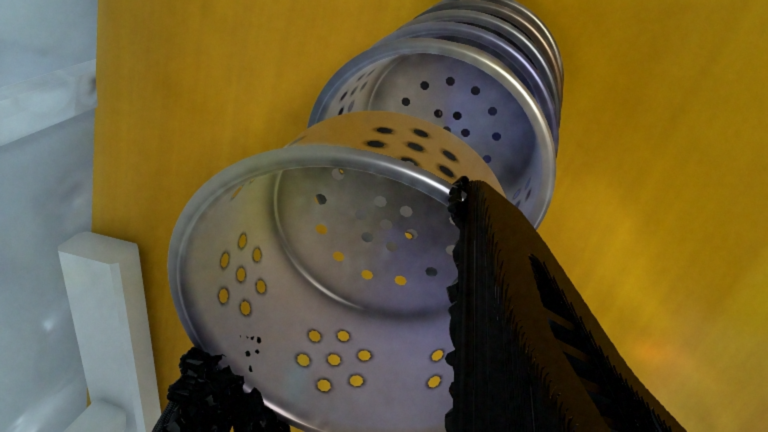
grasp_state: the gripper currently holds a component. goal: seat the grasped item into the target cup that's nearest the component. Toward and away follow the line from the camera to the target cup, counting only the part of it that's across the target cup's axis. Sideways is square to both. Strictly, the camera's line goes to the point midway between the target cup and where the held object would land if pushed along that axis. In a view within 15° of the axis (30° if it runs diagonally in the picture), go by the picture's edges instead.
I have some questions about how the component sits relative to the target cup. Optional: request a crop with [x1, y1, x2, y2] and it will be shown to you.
[230, 0, 660, 430]
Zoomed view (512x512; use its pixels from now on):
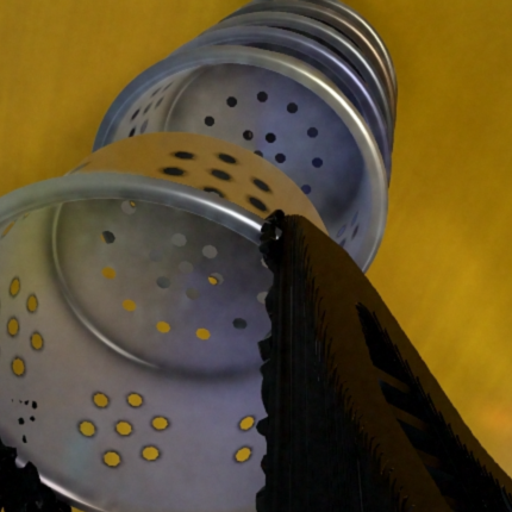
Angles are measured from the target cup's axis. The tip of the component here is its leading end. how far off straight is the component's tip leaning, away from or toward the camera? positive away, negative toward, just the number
-3°
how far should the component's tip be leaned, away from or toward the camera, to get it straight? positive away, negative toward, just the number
+3°
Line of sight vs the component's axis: 35°
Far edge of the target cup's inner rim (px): (169,300)
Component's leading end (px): (186,266)
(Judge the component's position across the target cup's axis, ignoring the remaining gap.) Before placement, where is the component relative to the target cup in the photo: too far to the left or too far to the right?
It's too far to the left.
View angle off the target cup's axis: 26°
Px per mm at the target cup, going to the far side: 3.7
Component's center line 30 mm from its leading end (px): (148,362)
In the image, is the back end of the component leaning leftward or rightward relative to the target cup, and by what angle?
Rightward, 6°
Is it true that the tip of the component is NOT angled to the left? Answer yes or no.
no
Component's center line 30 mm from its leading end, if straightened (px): (136,347)
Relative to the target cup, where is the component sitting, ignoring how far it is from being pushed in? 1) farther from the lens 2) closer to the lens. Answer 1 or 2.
1
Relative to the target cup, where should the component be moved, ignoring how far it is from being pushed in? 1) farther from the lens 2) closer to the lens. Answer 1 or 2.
2
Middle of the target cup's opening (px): (229,203)
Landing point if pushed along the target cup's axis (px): (225,203)
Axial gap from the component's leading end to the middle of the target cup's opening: 34 mm
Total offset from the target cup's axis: 1 mm
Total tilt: 7°
